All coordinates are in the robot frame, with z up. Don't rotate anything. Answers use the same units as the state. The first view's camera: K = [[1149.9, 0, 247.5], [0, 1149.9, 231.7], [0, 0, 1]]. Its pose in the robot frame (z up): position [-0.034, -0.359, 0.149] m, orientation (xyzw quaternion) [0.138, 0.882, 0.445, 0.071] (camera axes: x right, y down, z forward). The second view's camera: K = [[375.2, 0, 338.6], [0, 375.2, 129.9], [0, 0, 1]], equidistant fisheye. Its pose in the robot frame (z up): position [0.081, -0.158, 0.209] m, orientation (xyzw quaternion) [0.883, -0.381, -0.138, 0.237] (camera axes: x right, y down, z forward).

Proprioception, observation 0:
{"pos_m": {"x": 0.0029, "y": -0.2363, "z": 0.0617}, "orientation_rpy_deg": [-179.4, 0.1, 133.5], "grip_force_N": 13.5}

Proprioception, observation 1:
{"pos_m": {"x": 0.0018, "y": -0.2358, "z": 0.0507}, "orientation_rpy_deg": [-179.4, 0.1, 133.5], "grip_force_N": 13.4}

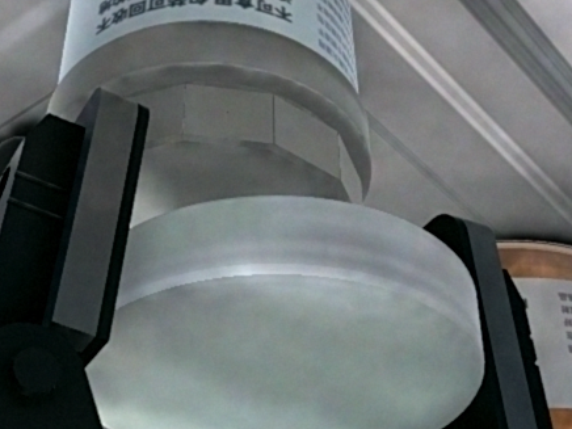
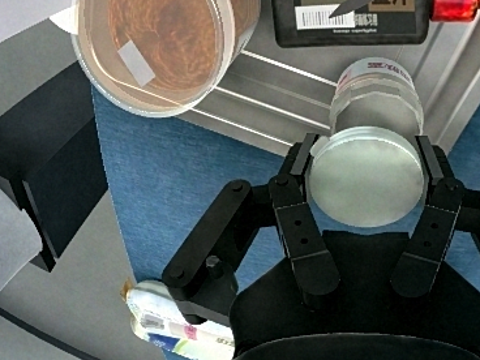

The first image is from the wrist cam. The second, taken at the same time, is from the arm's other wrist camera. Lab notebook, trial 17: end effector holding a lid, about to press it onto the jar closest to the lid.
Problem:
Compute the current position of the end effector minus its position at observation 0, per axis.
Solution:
{"x": -0.0011, "y": 0.0005, "z": -0.0110}

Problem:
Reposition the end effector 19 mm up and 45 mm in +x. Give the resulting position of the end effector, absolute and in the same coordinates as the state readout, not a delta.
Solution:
{"x": 0.0468, "y": -0.2358, "z": 0.0697}

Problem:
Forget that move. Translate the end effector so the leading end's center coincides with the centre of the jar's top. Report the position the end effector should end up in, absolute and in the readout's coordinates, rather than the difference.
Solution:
{"x": 0.0135, "y": -0.2313, "z": 0.0328}
